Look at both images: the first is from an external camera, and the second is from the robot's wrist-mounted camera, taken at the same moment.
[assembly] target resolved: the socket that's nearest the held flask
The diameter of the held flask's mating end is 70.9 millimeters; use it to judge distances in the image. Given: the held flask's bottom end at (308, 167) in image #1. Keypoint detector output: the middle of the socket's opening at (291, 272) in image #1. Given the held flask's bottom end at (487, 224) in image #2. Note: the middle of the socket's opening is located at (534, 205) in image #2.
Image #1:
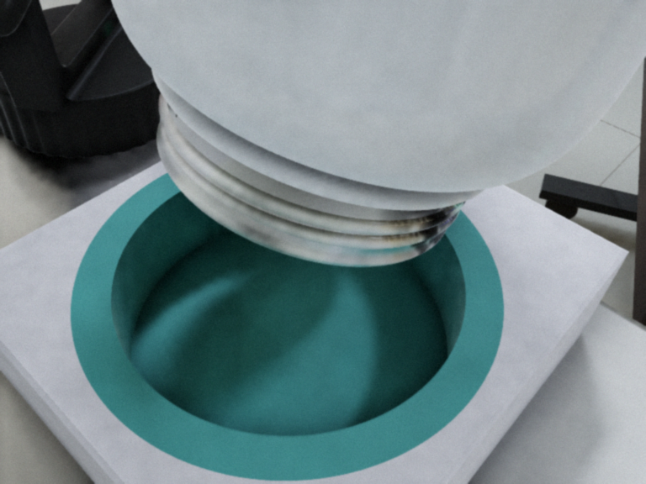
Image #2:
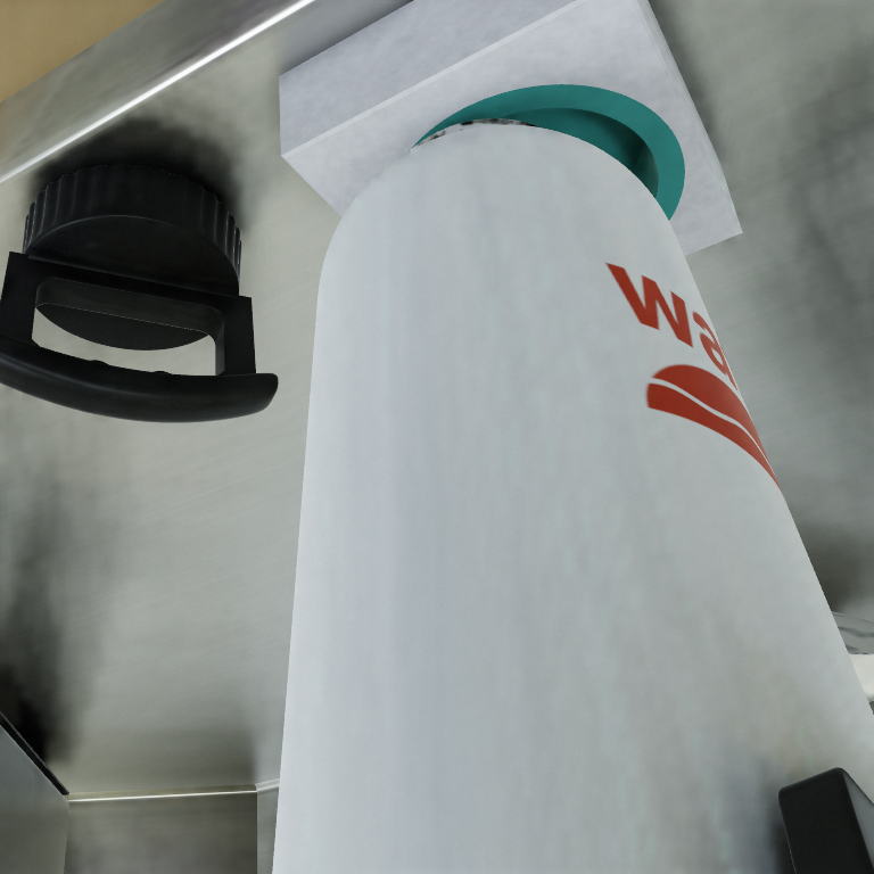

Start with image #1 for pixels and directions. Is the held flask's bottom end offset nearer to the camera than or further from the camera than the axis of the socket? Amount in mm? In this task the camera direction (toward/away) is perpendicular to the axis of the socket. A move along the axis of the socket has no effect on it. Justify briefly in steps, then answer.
Image #1: leading end at (308, 167), socket at (291, 272)
Image #2: leading end at (487, 224), socket at (534, 205)
Let g be the gap along the axis, d the offset away from image #1's camera, and s the offset to the right in image #1
s ≈ 3.4 mm
In image #1 it looks 22.1 mm out along the axis: 0.65 g + 0.76 d - 0.02 s = 22.1
In image #2 it looks 2.3 mm out along the axis: 0.74 g - 0.33 d - 0.58 s = 2.3
Solving: g = 13.6 mm, d = 17.5 mm
Final answer: further, 17.5 mm

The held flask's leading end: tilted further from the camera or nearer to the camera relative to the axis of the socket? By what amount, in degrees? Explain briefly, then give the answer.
If it were straight, the held flask would be seen about 51° from end-on
It's seen about 60° from end-on
Its tail end leans 60 - 51 = 9° further from the camera, so its leading end points nearer to the camera
Final answer: nearer, 9°

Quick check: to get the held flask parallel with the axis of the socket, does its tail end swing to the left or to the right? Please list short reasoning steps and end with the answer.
Leading end at (308, 167)
20 mm back along its center line: (338, 82)
If it were straight, that would be at (310, 85)
The difference has a component of 28.4 px to the right
At about 5.25 px/mm, that's 28.4 / 5.25 = 5.4 mm
Its tail end leans asin(5.4 / 20) = 16° that way, so its leading end points to the left
Final answer: left

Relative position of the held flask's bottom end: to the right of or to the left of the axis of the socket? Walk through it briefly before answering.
Leading end at (308, 167), socket at (291, 272)
Gap along the axis ≈ 13.6 mm
Pushed straight in, it lands at (307, 214)
Its miss has a component of 15.8 px to the right
Scale that way ≈ 4.59 px/mm
Offset = 15.8 / 4.59 = 3.4 mm
Final answer: right
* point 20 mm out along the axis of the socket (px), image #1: (290, 201)
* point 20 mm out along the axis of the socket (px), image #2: (544, 258)
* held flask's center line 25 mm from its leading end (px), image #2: (495, 274)
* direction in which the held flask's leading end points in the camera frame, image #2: [-0.04, -0.67, 0.74]
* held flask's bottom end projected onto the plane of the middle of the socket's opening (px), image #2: (482, 188)
